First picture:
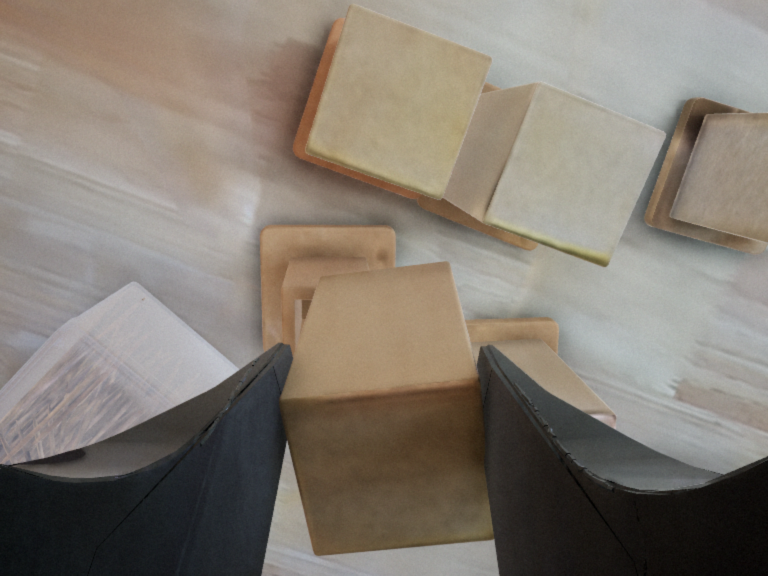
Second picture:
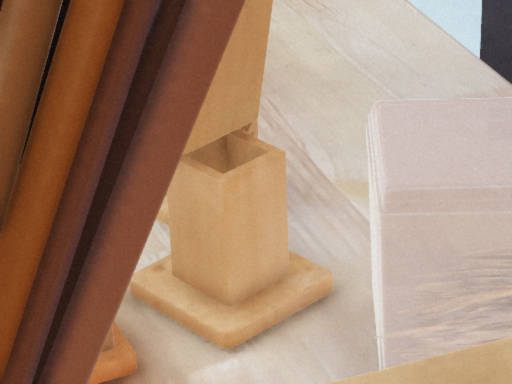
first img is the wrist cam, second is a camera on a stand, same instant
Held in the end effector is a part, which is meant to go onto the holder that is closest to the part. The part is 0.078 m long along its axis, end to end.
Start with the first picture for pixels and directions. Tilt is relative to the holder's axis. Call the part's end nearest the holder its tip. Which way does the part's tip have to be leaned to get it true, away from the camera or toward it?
Away
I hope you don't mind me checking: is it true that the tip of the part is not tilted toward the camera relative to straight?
No
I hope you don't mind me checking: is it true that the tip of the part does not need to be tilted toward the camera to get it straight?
Yes
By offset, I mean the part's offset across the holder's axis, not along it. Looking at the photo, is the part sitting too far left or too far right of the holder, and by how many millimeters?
Too far right, 21 mm
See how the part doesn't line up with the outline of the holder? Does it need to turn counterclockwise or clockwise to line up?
clockwise
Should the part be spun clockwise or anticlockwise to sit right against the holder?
clockwise
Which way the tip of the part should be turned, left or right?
It should be turned to the left.
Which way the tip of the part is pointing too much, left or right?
It points too much to the right.
